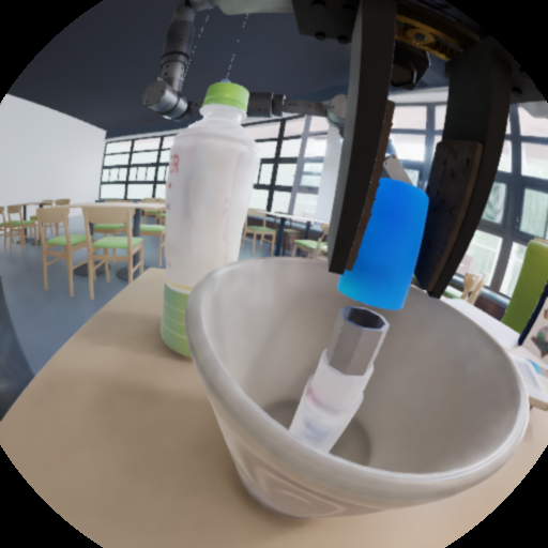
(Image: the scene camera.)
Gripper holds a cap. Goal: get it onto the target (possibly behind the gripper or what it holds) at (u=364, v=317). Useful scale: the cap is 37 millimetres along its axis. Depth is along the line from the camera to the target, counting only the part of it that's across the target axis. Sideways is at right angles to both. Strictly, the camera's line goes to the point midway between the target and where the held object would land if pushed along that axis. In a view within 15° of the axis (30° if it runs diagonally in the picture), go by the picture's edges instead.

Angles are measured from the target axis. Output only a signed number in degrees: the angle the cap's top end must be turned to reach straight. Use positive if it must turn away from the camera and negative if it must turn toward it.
-5
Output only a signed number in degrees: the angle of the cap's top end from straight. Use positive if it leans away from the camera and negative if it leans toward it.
5
